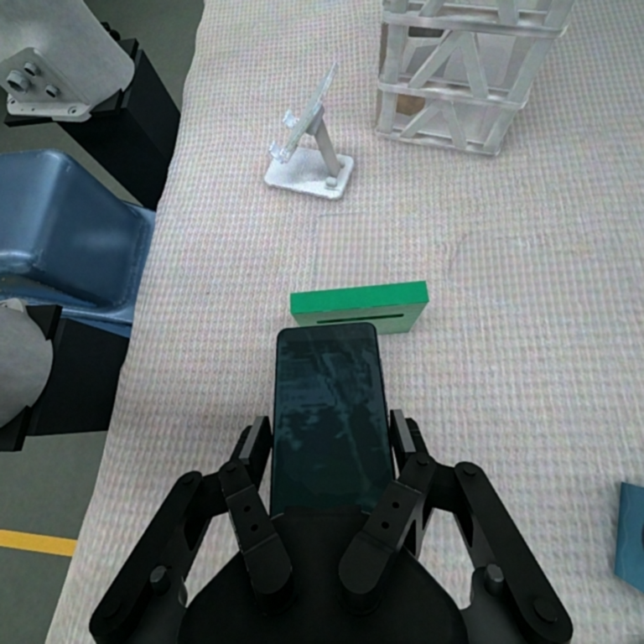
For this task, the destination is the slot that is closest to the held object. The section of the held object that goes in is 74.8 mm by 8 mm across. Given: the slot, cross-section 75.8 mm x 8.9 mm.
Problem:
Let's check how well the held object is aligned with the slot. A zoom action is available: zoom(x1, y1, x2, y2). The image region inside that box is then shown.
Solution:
zoom(150, 290, 440, 580)
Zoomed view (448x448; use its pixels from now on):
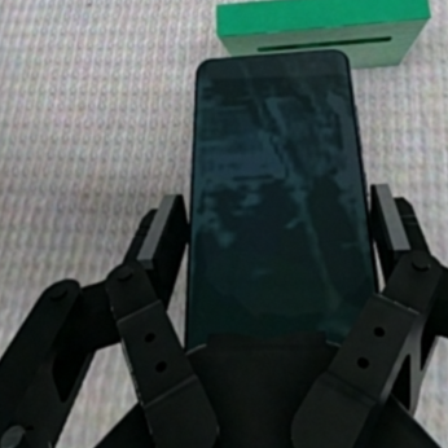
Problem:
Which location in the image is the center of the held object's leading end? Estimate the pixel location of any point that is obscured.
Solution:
(271, 54)
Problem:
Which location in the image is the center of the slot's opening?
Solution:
(323, 44)
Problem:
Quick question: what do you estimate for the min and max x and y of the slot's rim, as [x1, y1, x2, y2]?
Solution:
[256, 36, 392, 52]
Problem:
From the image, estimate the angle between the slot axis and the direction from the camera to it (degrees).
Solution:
72
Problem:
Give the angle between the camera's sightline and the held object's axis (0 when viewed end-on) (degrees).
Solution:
63
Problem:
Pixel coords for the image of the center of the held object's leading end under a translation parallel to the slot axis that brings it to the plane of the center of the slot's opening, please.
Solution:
(269, 28)
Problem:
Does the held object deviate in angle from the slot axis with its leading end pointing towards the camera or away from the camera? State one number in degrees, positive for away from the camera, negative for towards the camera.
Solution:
10
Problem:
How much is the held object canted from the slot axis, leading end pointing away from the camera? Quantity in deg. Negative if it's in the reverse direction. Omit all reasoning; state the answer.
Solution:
10
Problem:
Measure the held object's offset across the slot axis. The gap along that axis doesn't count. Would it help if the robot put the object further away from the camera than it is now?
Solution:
Yes
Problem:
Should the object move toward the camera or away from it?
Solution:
away
